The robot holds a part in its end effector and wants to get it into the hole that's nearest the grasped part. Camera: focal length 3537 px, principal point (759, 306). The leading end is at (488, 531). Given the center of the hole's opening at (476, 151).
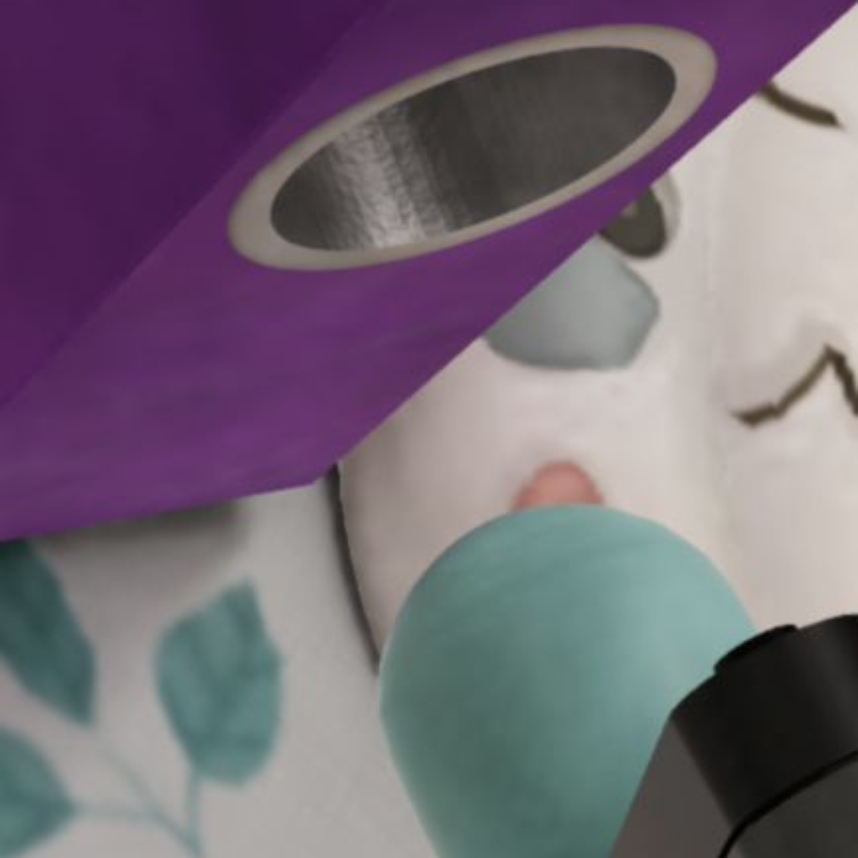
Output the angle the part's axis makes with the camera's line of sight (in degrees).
71
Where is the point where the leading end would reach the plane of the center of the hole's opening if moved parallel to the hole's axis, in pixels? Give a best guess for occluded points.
(357, 194)
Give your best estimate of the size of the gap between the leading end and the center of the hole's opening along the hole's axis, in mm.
33
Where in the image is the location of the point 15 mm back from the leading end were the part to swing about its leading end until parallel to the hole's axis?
(551, 691)
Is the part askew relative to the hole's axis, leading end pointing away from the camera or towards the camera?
away
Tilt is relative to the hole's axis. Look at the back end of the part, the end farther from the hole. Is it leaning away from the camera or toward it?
Toward it
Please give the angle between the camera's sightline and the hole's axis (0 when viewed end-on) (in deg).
71
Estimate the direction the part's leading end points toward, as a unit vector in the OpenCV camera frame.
[-0.46, -0.82, 0.35]
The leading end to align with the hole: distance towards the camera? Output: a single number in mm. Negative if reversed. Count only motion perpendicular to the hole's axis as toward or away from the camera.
-1
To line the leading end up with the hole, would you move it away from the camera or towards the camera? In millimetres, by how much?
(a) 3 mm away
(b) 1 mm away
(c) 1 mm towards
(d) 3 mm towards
b
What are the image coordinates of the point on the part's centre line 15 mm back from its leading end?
(565, 680)
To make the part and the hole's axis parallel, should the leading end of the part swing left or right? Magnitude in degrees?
6° right
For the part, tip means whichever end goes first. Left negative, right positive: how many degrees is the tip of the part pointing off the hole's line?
-6°
